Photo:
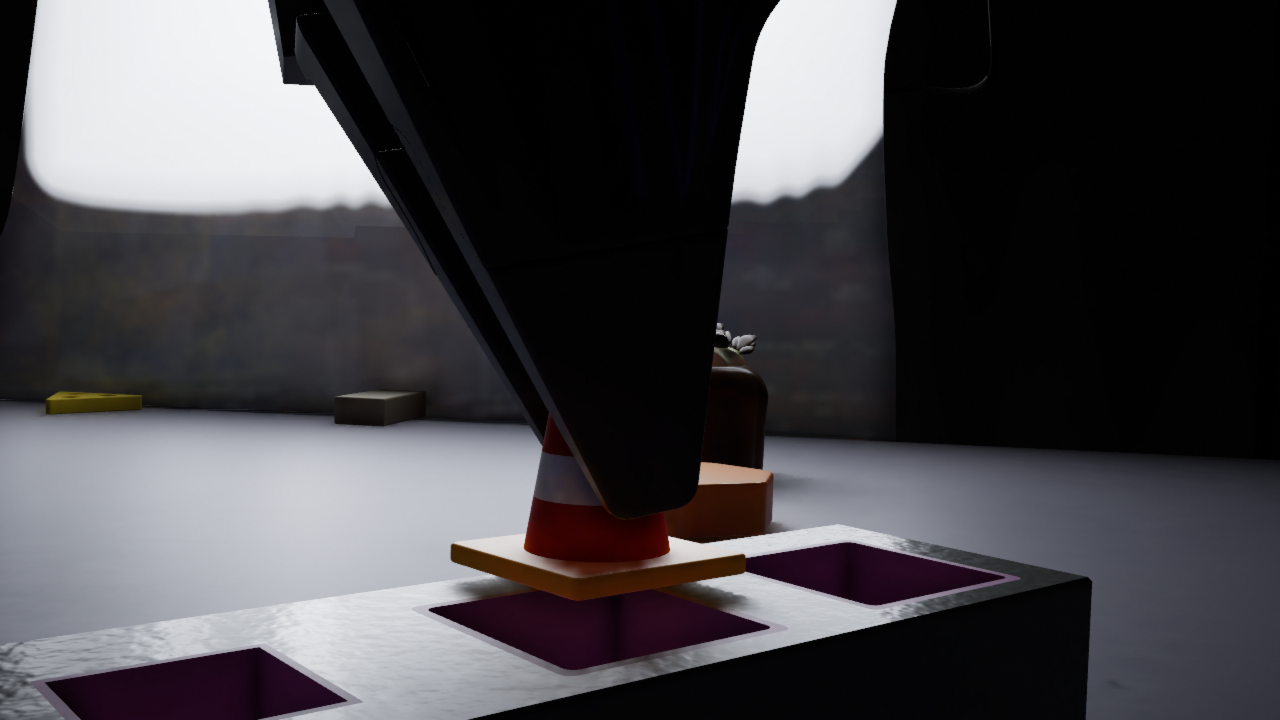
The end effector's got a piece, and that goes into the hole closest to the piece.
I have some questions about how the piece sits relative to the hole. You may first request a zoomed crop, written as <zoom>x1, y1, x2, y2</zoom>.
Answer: <zoom>350, 100, 970, 720</zoom>
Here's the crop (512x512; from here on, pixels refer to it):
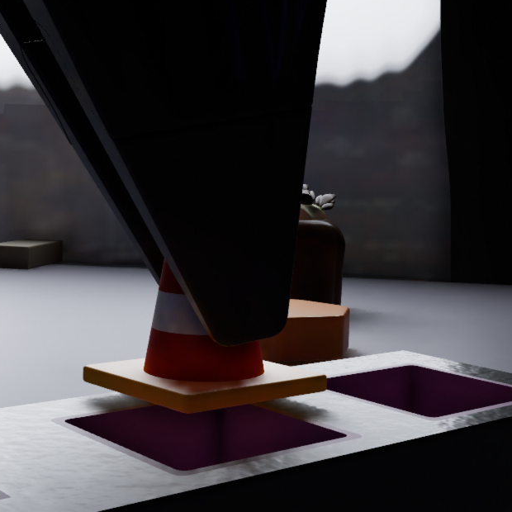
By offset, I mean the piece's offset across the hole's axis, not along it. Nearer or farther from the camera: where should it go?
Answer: nearer
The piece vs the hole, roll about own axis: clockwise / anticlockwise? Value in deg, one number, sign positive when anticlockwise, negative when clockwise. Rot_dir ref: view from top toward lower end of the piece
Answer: +1
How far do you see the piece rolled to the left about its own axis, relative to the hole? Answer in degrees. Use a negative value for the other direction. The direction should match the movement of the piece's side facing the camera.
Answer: -1
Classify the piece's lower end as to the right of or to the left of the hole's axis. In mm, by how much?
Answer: 0 mm
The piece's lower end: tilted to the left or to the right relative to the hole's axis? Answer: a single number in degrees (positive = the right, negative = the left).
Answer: 0
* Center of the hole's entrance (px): x=204, y=427
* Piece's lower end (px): x=203, y=386
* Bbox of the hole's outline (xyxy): [61, 394, 350, 472]
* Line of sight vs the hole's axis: 75°
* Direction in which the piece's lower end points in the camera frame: [-0.02, 1.00, 0.03]
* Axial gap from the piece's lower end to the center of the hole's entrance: 2 mm
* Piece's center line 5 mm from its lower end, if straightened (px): x=204, y=354
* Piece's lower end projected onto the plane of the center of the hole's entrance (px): x=203, y=400
